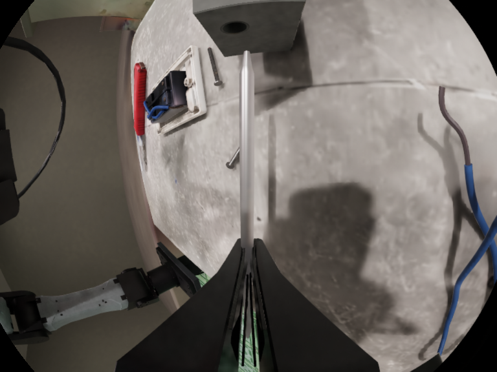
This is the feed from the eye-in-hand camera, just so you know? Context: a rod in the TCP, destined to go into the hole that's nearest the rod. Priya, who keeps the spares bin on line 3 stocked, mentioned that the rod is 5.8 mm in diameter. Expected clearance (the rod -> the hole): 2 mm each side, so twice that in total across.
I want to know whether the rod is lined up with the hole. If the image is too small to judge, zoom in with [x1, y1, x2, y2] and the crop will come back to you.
[170, 0, 300, 130]
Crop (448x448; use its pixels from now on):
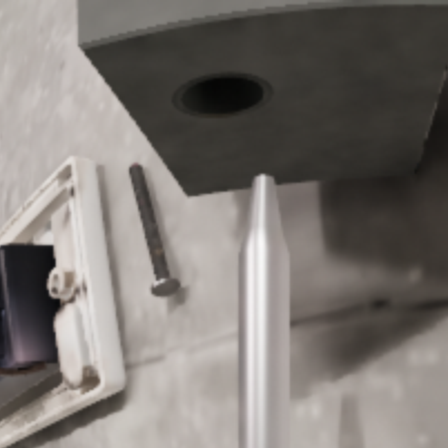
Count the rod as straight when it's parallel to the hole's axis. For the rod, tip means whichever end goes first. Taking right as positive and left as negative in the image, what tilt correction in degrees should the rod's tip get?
-5°
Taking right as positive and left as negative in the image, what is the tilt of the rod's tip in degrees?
5°
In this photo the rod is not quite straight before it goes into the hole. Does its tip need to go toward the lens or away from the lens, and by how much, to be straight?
Toward the lens, 2°
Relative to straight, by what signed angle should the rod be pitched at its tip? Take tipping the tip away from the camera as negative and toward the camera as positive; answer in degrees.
+2°
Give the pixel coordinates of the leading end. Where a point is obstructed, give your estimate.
x=263, y=179
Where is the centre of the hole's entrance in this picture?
x=222, y=96
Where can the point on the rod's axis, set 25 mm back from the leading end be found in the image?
x=264, y=380
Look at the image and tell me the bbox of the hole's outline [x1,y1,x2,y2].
[181, 77, 264, 114]
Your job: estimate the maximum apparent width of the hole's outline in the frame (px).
83 px
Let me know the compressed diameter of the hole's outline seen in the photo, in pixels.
37 px
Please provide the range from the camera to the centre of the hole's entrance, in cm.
8.9 cm
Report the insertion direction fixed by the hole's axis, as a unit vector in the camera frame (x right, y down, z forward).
[-0.10, -0.95, -0.29]
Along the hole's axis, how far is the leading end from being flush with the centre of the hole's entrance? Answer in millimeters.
12.2 mm
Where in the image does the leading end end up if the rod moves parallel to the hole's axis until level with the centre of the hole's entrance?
x=254, y=94
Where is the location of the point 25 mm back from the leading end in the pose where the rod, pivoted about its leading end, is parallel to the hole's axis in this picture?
x=284, y=380
